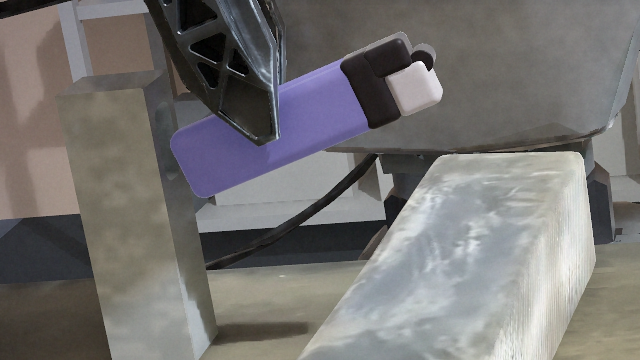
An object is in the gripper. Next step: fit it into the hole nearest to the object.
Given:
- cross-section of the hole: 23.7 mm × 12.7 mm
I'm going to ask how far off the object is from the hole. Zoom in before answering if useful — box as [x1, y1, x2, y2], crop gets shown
[120, 0, 440, 320]
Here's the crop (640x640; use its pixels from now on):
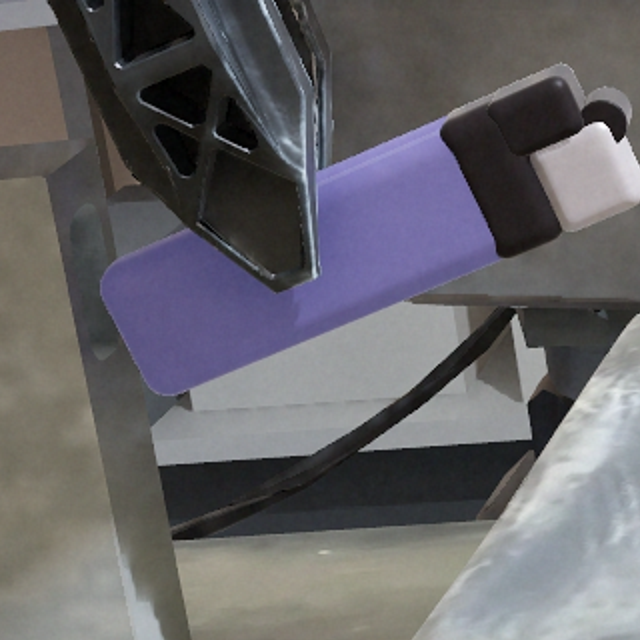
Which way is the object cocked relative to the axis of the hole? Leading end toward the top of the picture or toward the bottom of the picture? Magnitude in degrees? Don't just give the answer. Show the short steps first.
Leading end at x=127, y=335
50 mm back along its center line: x=423, y=209
If it were straight, that would be at x=446, y=311
The difference has a component of 103.4 px toward the top of the picture
At about 6.87 px/mm, that's 103.4 / 6.87 = 15.1 mm
Its back end leans asin(15.1 / 50) = 18° that way, so its leading end points toward the bottom of the picture
Answer: down, 18°
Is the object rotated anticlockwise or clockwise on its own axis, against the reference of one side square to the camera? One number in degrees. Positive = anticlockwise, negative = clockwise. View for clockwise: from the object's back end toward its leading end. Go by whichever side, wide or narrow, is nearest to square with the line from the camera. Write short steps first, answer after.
Across its leading end, its midline runs from x=96, y=276 to x=157, y=393
Square to the camera, that would run from x=100, y=273 to x=153, y=397
So it's rolled about 12° anticlockwise
Answer: 12
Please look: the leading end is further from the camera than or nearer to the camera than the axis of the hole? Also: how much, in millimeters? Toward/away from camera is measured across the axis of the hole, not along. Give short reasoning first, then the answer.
Leading end at x=127, y=335, hole at x=95, y=281
Gap along the axis ≈ 6.6 mm
Pushed straight in, it lands at x=86, y=338
Its miss has a component of 13.2 px nearer to the camera
Scale that way ≈ 2.53 px/mm
Offset = 13.2 / 2.53 = 5.2 mm
Answer: nearer, 5.2 mm
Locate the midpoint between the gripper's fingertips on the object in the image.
x=311, y=280
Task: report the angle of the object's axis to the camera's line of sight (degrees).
69°
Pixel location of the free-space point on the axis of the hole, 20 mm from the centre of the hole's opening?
x=218, y=271
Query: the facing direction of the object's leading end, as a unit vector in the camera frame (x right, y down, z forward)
[-0.89, 0.36, 0.28]
